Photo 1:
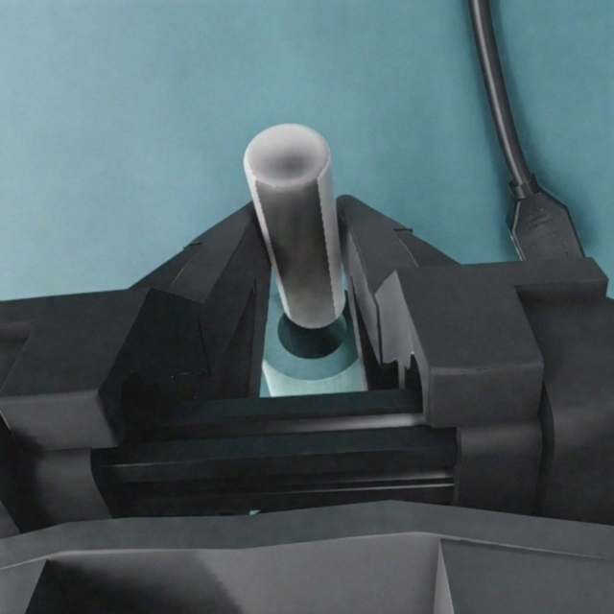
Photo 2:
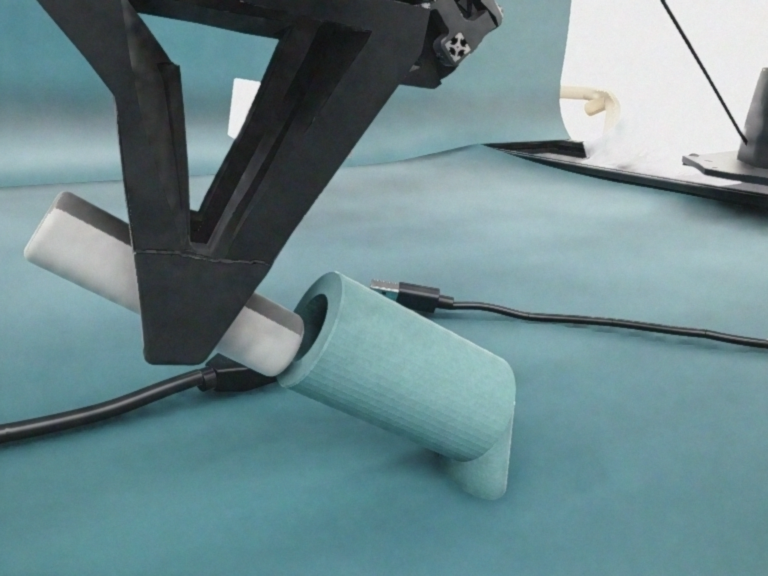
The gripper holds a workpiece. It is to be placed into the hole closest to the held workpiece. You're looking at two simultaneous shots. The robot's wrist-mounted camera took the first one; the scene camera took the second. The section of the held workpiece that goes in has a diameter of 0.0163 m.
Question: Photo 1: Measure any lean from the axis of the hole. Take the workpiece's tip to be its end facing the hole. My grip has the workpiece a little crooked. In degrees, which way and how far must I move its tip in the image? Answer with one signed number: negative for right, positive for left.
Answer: 2°

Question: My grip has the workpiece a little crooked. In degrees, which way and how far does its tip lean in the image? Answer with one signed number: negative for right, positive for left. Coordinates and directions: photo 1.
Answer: -2°

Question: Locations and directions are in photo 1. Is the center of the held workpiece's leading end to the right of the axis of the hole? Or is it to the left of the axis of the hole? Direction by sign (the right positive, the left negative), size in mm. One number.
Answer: 1.5

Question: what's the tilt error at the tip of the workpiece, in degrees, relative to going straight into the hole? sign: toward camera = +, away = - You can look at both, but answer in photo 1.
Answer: -3°

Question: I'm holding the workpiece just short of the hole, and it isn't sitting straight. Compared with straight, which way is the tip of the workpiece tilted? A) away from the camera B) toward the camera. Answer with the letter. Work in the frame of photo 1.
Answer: A

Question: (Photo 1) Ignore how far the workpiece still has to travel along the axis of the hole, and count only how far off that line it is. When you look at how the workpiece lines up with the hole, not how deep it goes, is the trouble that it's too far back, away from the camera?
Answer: Yes

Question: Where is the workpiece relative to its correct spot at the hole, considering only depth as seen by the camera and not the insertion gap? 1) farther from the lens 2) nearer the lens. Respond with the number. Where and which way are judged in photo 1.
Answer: 1
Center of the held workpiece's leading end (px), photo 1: (314, 303)
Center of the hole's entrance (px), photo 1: (311, 328)
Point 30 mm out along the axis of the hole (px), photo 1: (303, 262)
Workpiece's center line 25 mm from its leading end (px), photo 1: (305, 251)
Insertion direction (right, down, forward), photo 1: [0.07, 0.51, 0.86]
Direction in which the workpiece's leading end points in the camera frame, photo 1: [0.09, 0.46, 0.88]
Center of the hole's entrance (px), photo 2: (307, 327)
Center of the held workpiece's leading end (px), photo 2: (287, 347)
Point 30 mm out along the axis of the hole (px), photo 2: (189, 271)
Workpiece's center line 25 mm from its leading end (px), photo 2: (193, 299)
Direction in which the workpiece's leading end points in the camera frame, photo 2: [0.77, 0.46, 0.44]
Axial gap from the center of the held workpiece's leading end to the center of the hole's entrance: 1.3 mm
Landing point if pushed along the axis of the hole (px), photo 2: (292, 349)
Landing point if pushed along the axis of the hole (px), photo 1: (314, 305)

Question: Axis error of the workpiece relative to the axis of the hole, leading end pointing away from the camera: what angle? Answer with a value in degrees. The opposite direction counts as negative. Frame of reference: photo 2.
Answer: 2

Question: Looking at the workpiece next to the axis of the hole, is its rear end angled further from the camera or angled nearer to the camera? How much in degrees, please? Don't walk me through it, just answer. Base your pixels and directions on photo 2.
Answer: 2° nearer

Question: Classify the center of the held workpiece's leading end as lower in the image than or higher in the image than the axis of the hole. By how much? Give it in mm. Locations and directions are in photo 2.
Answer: 6.3 mm lower

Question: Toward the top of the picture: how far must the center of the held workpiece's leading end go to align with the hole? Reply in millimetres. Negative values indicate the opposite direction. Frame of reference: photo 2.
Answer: 6.3
